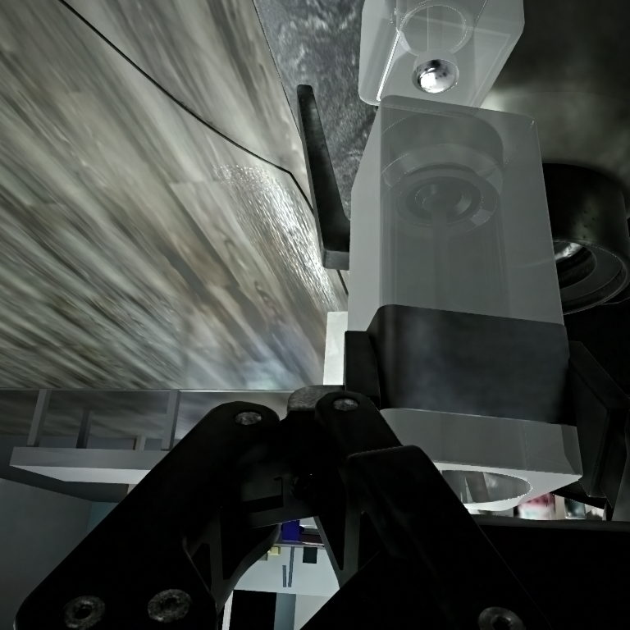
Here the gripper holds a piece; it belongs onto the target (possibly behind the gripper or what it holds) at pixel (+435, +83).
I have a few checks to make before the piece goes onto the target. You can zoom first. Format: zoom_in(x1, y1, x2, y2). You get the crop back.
zoom_in(270, 0, 570, 300)
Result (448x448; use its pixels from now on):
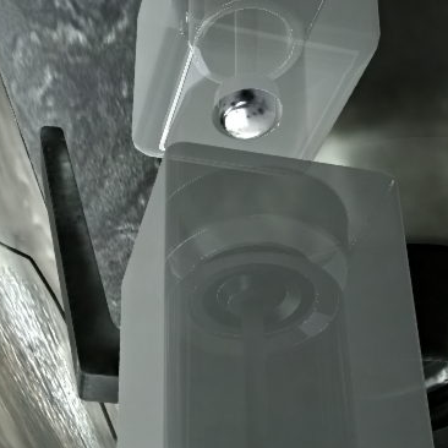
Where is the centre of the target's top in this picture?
x=247, y=124
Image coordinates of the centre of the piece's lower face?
x=248, y=234
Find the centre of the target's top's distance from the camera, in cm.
24.1 cm
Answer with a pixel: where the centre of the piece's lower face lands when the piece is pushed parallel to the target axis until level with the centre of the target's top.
x=247, y=110
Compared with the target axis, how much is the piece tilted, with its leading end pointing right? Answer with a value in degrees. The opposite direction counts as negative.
-2
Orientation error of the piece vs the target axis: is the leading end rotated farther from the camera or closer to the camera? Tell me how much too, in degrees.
4 deg farther
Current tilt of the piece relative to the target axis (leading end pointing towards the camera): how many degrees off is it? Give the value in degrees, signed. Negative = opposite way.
-4
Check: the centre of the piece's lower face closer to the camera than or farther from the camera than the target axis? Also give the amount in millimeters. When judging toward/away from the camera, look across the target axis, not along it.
4 mm closer
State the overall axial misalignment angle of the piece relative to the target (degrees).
4
